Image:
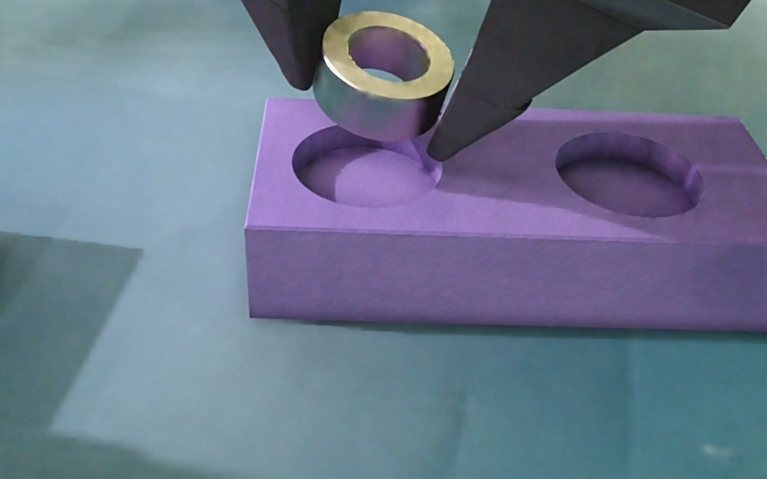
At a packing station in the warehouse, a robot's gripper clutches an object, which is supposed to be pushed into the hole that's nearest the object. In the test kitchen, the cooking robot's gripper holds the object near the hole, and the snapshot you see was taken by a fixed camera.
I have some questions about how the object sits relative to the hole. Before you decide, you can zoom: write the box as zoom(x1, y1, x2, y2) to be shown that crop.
zoom(230, 0, 540, 310)
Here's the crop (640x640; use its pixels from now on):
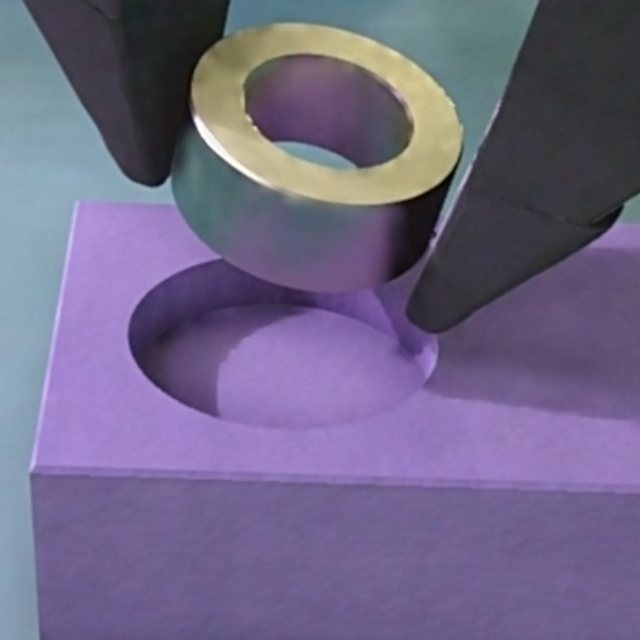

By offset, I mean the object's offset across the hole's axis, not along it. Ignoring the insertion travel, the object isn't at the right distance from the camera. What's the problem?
It's too far from the camera.

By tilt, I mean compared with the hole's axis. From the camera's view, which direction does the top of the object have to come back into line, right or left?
Left

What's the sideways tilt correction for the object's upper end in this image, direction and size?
Left, 9°

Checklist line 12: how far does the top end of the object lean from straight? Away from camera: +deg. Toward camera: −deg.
-11°

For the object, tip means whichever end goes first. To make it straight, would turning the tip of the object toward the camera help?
Yes

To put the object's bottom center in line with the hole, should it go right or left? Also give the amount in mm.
Left, 1.1 mm

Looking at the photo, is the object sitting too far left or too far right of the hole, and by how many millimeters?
Too far right, 1.1 mm

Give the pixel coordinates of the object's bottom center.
(303, 198)

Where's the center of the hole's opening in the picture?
(283, 335)

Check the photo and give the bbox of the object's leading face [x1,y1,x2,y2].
[171, 110, 432, 294]

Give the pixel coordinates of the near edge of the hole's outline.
(277, 428)

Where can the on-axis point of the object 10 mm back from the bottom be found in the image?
(327, 113)

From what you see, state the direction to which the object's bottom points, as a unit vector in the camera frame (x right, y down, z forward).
[-0.22, 0.62, 0.76]

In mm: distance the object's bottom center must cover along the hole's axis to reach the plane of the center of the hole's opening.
12.6 mm

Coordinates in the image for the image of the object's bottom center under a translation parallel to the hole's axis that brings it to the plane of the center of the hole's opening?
(296, 312)
